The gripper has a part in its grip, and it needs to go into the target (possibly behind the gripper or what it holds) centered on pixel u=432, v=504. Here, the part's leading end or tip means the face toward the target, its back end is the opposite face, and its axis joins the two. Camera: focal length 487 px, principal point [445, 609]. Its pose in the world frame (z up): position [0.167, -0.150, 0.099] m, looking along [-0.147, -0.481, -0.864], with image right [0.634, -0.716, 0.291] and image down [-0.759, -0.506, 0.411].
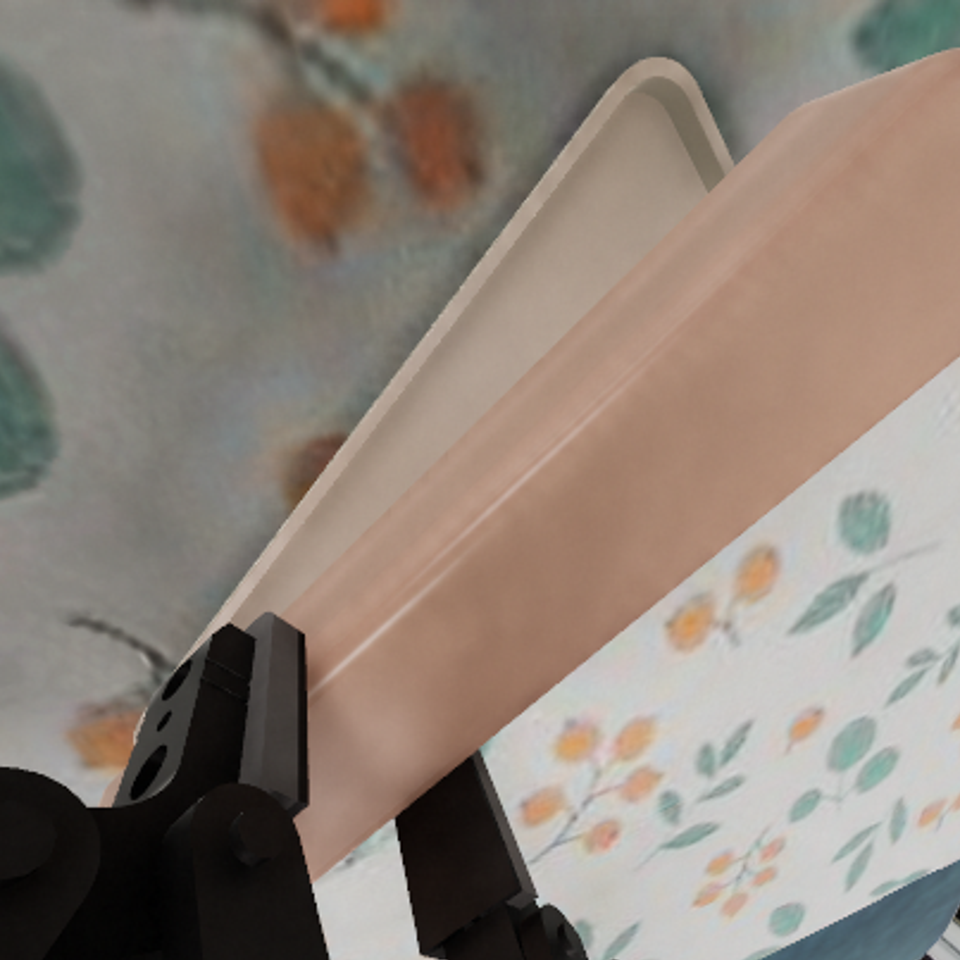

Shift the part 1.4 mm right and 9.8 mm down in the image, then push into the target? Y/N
No. That move goes the wrong way. Tilt the part's back end 7° up in the image, pivoting on its leading end. Roll it 6° counterclockwise, as seen from its back end. Move the part 1.4 mm right and 9.8 mm up in the image. Then push it straight in.

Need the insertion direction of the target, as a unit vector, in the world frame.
[0.00, 0.00, -1.00]

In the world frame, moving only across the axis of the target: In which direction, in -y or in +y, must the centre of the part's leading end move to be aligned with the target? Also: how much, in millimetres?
+y, 5.4 mm

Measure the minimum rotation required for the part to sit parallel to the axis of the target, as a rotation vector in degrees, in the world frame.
[-3, 6, 0]

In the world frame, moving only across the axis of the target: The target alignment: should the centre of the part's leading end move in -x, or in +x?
+x
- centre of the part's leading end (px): [457, 577]
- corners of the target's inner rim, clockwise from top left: [662, 43], [755, 240], [281, 807], [128, 753]
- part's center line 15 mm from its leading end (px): [480, 614]
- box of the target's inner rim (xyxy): [128, 43, 755, 807]
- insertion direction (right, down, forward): [-0.29, -0.41, 0.86]
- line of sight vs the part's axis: 33°
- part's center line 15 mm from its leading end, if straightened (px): [483, 606]
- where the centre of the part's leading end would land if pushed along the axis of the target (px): [427, 543]
